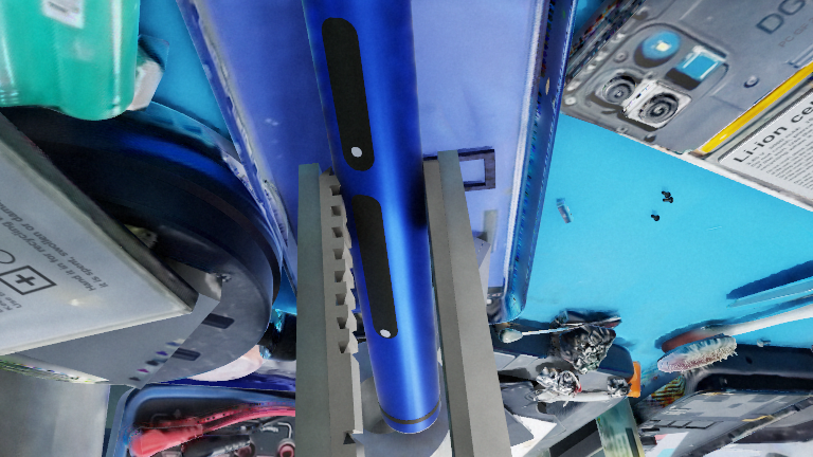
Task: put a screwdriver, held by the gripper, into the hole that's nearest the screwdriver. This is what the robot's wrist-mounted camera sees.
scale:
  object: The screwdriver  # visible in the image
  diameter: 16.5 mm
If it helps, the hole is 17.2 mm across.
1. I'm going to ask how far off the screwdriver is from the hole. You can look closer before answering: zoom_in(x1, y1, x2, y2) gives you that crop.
zoom_in(270, 177, 550, 457)
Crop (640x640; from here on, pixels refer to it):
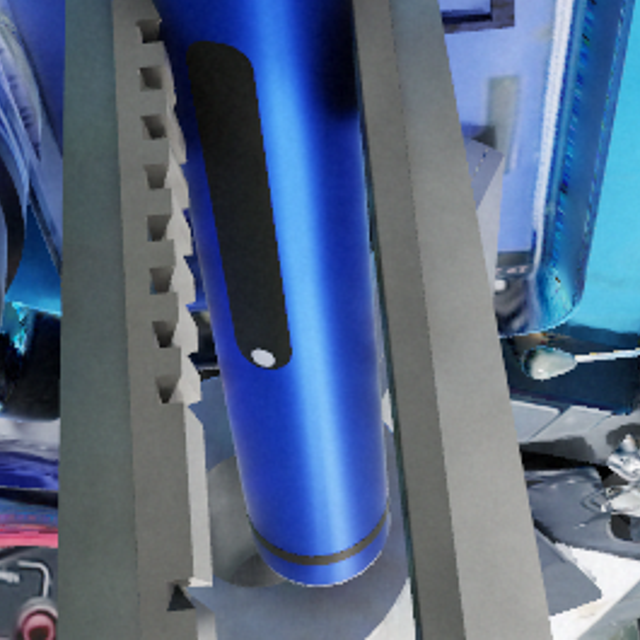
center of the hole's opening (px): x=257, y=517
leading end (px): x=321, y=530
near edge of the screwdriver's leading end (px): x=336, y=590
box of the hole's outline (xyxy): [187, 450, 327, 587]
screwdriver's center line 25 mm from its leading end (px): x=304, y=399
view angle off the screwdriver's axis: 33°
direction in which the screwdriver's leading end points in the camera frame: [0.08, 0.75, 0.66]
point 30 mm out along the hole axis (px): x=229, y=414
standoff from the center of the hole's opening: 4.2 mm
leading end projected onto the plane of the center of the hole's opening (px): x=323, y=542

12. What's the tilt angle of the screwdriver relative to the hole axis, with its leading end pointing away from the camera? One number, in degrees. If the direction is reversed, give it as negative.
-13

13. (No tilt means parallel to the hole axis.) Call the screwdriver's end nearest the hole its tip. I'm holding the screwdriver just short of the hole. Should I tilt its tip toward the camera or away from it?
Away from the camera.

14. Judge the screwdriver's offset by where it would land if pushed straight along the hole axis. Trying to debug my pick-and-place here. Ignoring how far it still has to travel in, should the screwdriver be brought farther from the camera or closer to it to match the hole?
Farther
